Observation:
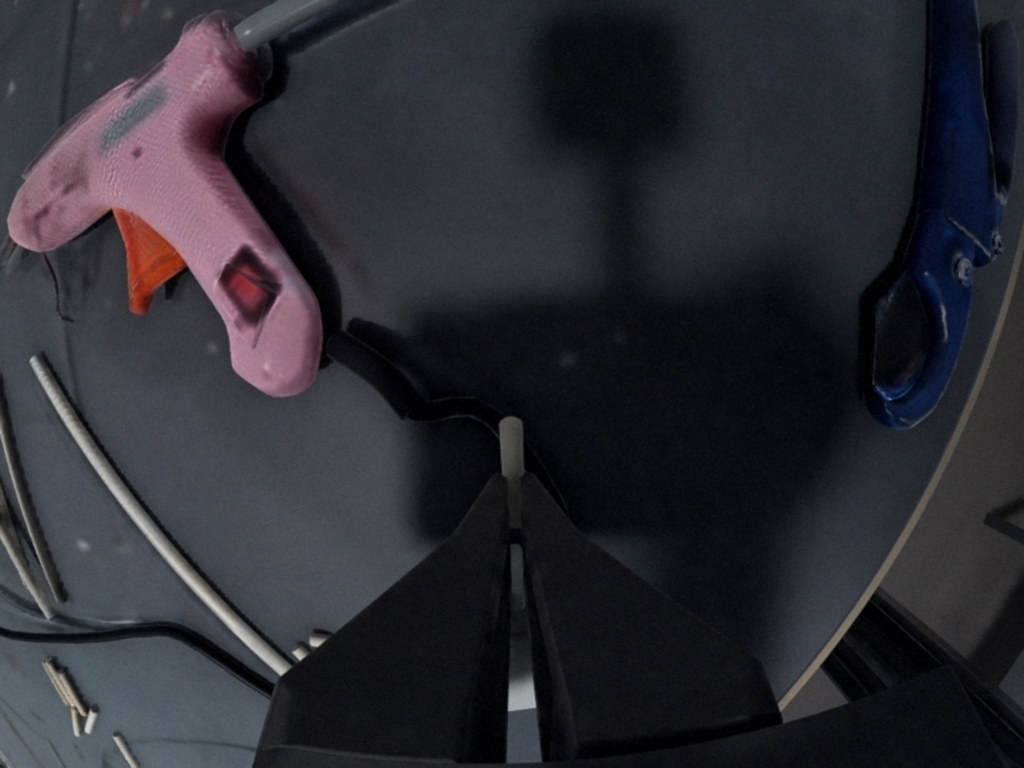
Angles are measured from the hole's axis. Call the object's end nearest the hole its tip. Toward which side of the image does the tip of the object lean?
Right
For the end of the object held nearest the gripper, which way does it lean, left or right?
left
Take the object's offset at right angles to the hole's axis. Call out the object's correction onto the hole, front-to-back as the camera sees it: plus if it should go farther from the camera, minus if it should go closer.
-4 mm
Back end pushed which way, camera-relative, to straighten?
Away from the camera.
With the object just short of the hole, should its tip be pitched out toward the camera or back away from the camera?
Out toward the camera
